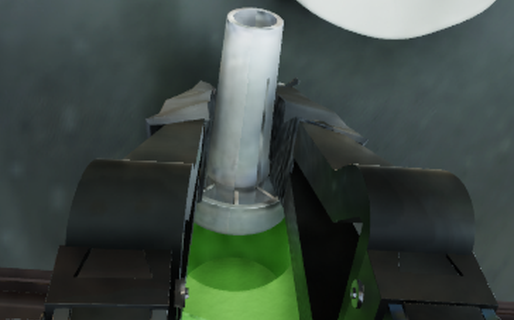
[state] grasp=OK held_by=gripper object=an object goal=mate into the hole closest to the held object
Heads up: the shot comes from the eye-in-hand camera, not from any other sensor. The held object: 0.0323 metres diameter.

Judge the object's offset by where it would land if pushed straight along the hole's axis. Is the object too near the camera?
No
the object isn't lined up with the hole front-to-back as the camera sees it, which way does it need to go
forward, toward the camera
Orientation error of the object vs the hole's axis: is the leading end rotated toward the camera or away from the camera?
toward
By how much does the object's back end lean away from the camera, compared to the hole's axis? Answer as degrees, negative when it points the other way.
+12
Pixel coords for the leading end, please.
x=233, y=200
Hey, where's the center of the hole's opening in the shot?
x=234, y=236
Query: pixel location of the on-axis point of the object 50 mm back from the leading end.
x=252, y=39
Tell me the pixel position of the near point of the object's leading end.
x=232, y=238
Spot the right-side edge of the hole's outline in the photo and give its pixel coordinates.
x=297, y=238
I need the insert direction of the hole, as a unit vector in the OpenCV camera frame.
[-0.05, 0.76, 0.65]
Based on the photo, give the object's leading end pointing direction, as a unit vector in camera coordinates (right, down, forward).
[-0.12, 0.87, 0.48]
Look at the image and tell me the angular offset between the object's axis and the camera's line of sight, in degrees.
52°
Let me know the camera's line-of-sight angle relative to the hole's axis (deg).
38°
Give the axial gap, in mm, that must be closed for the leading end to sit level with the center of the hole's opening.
3.4 mm
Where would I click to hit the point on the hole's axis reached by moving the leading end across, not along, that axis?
x=235, y=228
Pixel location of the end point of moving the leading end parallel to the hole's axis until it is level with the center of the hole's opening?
x=232, y=208
